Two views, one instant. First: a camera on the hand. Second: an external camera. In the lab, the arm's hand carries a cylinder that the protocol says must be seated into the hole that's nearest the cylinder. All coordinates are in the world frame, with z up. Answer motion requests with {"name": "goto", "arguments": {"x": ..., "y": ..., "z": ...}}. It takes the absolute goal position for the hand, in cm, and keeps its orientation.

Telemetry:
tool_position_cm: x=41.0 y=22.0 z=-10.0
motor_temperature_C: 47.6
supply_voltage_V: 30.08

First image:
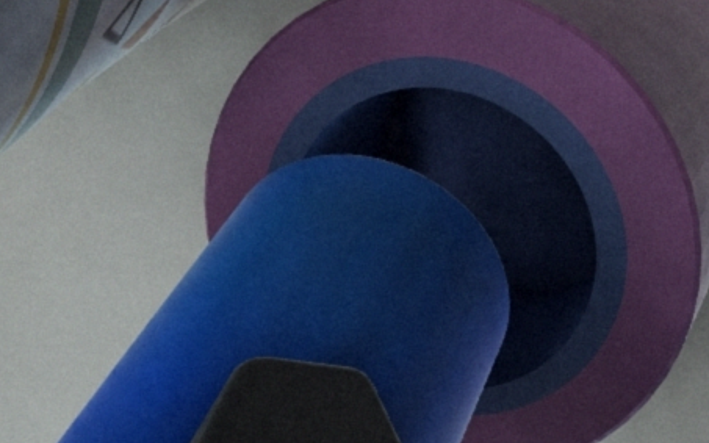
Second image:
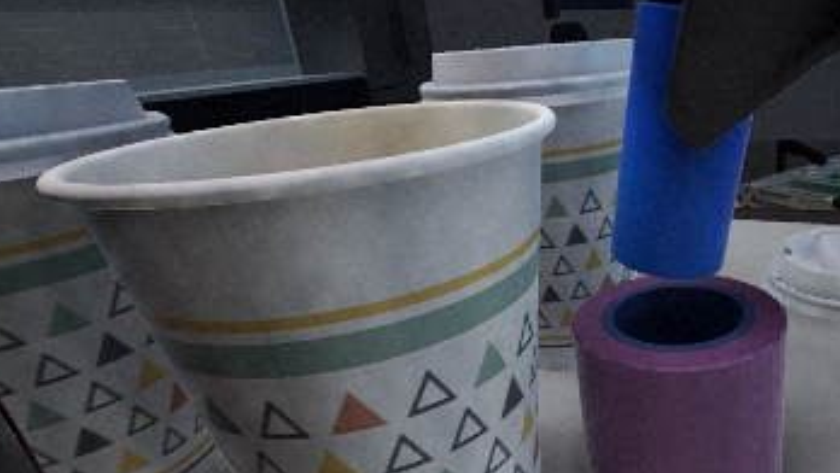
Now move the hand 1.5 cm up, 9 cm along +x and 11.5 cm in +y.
{"name": "goto", "arguments": {"x": 50.0, "y": 33.5, "z": -8.5}}
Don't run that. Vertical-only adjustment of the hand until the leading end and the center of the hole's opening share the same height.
{"name": "goto", "arguments": {"x": 41.0, "y": 22.0, "z": -11.7}}
